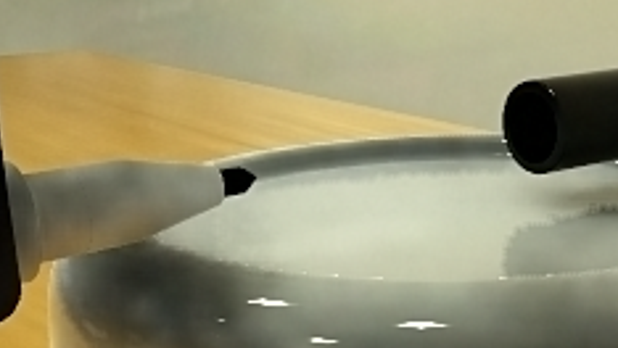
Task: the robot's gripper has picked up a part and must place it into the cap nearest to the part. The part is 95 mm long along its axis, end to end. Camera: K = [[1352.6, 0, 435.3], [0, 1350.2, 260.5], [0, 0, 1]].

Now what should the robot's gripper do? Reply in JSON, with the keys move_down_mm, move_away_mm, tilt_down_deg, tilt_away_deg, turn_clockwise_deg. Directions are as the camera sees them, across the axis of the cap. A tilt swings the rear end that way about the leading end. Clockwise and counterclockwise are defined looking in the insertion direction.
{"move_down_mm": -0.3, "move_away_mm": 1.7, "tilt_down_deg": -1, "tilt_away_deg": -4, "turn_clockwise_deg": 0}
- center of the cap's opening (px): (532, 128)
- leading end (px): (257, 177)
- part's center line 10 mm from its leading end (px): (150, 196)
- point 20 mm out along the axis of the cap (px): (376, 153)
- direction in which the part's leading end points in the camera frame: [0.82, -0.20, 0.54]
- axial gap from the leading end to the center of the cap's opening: 34.1 mm
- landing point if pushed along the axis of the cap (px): (543, 129)
